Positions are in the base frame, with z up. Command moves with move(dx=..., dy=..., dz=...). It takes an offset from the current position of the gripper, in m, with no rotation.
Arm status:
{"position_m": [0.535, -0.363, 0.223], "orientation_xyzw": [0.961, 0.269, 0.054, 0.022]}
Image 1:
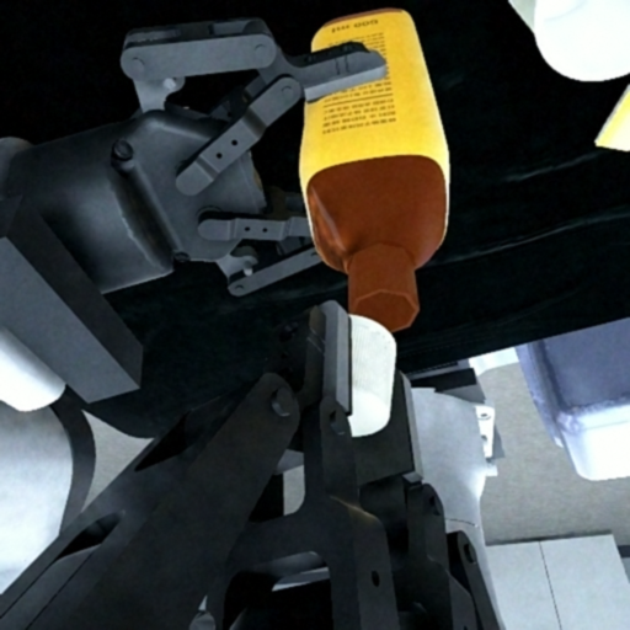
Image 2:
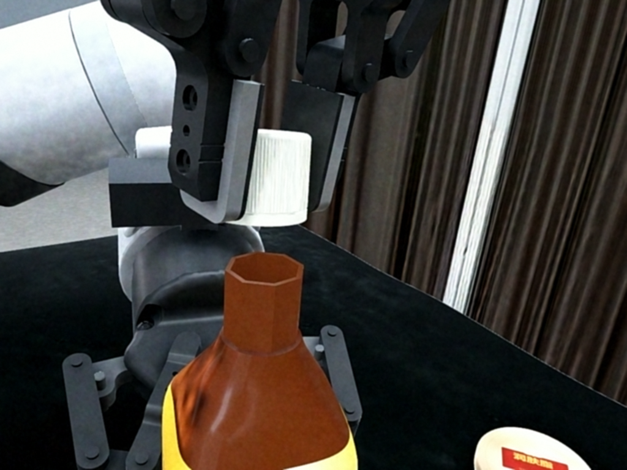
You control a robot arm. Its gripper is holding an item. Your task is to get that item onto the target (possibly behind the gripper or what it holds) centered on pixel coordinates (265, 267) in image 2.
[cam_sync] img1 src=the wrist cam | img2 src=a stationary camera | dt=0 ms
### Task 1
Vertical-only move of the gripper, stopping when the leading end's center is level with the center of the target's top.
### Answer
move(dx=0.000, dy=0.000, dz=-0.012)
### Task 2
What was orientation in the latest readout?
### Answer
[0.961, 0.269, 0.054, 0.022]
